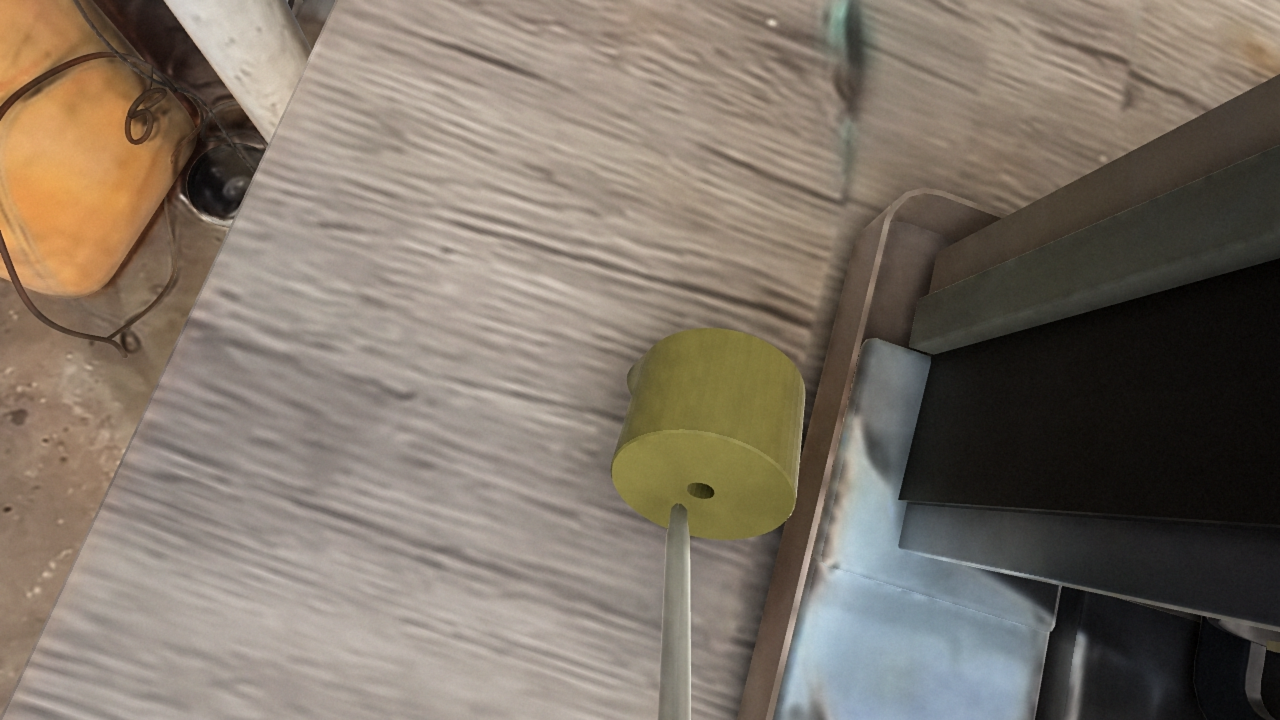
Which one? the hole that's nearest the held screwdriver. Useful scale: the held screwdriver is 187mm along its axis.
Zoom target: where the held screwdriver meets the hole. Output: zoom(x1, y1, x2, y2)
zoom(530, 430, 730, 630)
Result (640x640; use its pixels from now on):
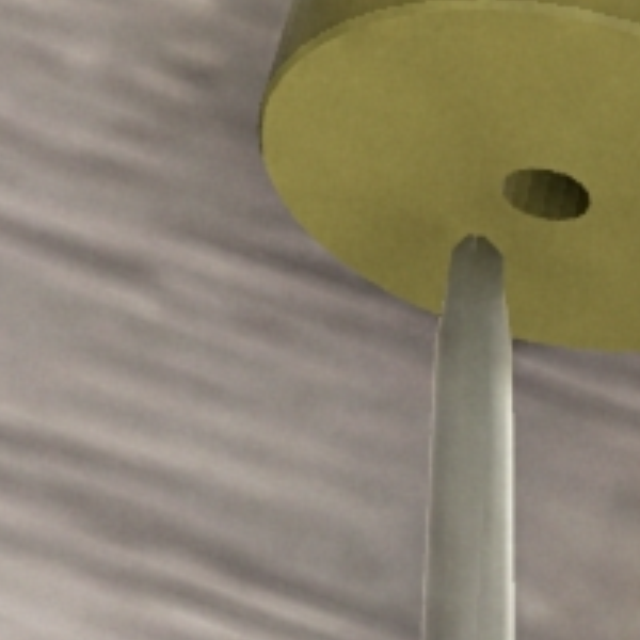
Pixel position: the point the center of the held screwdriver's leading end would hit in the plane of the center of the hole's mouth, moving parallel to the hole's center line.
[484, 199]
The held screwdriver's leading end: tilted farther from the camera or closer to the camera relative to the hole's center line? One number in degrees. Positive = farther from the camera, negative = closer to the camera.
+25
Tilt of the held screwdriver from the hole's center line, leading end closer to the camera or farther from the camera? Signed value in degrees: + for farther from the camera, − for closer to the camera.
+25
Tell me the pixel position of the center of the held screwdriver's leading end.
[475, 241]
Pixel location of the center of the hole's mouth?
[545, 194]
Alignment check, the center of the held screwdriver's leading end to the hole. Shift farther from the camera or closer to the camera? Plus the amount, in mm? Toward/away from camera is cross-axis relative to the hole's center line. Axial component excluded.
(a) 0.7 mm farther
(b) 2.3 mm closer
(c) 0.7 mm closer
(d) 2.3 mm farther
b
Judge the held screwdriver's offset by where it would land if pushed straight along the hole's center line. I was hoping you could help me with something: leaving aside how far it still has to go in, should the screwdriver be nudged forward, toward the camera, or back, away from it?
forward
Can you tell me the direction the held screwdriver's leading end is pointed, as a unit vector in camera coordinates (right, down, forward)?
[0.06, -0.38, 0.92]
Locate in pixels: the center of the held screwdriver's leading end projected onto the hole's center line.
[537, 237]
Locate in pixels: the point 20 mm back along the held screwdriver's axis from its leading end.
[472, 426]
